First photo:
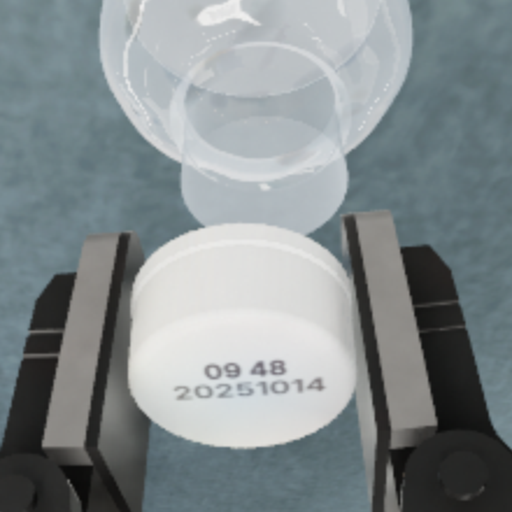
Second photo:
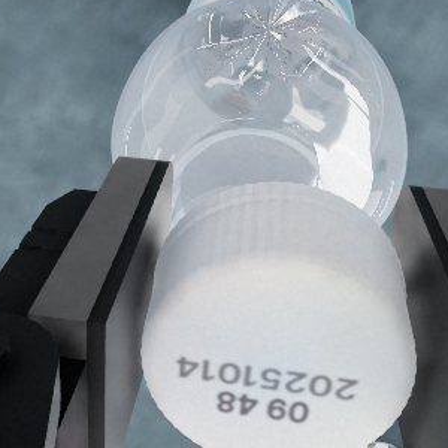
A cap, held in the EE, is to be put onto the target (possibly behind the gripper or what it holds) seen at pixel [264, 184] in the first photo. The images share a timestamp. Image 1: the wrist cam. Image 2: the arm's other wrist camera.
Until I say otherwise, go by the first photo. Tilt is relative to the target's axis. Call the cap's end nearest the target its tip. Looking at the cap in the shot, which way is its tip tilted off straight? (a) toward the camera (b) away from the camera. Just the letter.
b
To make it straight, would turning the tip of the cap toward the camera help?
Yes
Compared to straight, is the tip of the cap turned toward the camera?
No
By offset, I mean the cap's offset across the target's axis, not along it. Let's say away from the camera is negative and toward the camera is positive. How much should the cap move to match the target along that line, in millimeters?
+6.7 mm
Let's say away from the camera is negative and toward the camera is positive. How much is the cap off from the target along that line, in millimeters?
-6.7 mm
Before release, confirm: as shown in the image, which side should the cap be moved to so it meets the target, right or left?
Right
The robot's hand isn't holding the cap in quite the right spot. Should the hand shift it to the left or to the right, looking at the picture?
It should shift it to the right.
